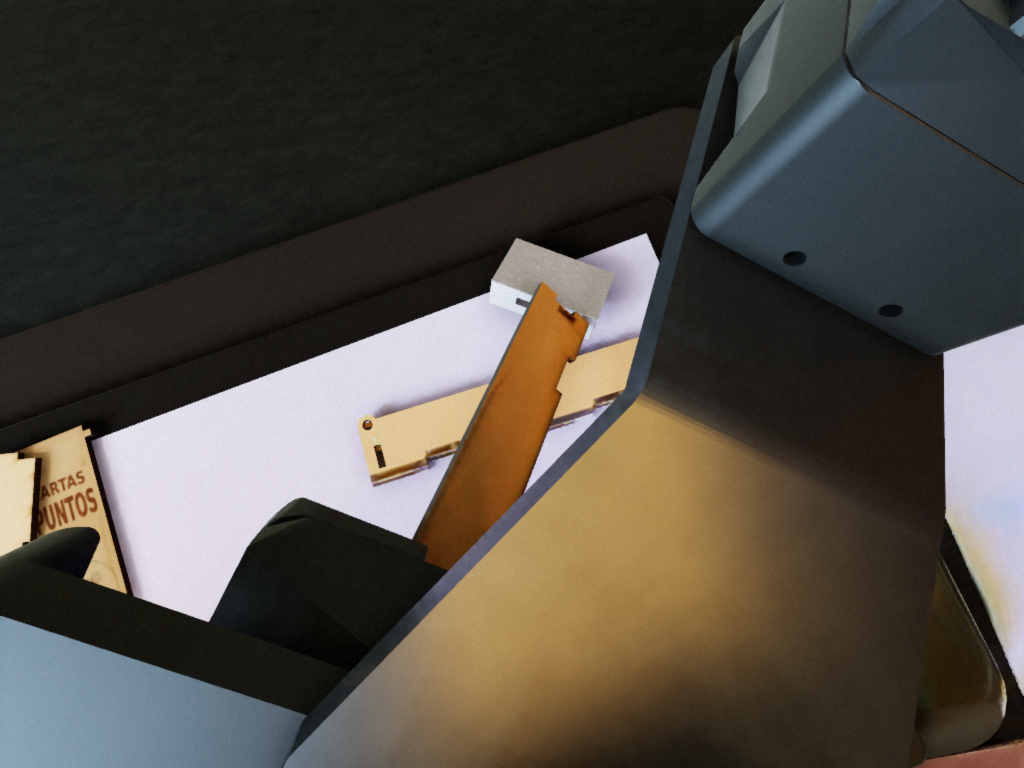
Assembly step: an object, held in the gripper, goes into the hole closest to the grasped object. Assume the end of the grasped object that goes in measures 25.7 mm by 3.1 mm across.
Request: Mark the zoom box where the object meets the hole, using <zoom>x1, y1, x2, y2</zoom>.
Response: <zoom>400, 170, 730, 500</zoom>
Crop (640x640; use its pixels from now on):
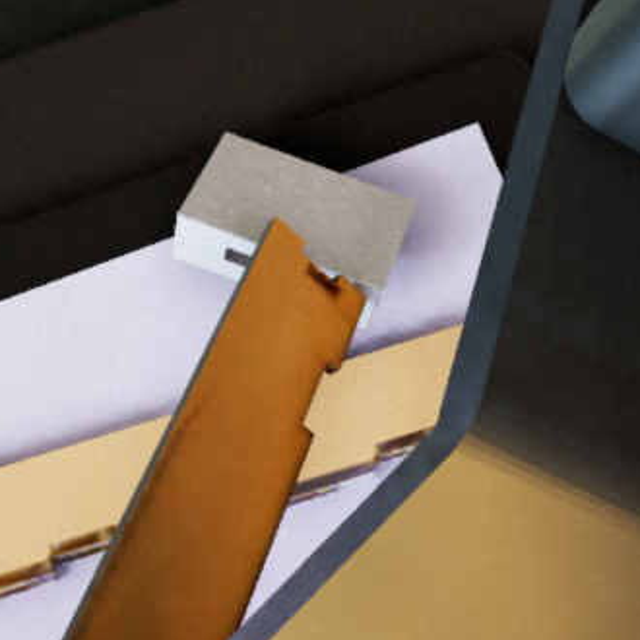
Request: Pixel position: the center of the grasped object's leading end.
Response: [318, 260]
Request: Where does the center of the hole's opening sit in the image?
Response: [282, 274]
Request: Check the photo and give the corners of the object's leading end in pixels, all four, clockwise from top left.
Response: [267, 222], [276, 215], [368, 297], [357, 302]
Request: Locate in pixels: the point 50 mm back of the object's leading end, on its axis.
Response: [232, 456]
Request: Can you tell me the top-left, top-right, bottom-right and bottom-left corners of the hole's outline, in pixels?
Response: [226, 246], [343, 290], [339, 303], [223, 259]
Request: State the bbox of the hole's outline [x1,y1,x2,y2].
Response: [223, 246, 343, 303]
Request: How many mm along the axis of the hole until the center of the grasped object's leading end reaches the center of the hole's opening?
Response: 3 mm
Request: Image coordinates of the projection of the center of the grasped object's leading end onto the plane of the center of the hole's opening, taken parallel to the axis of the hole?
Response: [322, 252]
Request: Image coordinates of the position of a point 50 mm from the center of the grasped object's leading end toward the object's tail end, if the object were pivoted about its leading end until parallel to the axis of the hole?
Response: [234, 451]
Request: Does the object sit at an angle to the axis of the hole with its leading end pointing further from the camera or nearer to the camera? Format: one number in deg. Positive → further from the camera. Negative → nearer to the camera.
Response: -2
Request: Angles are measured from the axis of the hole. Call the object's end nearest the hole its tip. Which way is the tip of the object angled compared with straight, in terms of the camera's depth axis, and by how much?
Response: Toward the camera, 2°
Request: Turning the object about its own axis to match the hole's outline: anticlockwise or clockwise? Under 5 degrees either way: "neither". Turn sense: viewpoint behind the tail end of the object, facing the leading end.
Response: anticlockwise
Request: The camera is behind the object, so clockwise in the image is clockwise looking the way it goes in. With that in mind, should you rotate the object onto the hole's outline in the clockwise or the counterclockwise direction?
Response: Rotate it in the counterclockwise direction.
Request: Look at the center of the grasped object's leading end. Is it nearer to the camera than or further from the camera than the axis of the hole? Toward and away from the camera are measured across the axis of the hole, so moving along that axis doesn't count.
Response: nearer
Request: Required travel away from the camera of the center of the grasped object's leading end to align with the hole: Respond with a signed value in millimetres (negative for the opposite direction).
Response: 11
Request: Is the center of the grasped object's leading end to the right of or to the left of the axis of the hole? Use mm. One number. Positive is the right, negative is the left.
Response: 5
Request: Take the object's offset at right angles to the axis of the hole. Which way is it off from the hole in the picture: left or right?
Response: Right
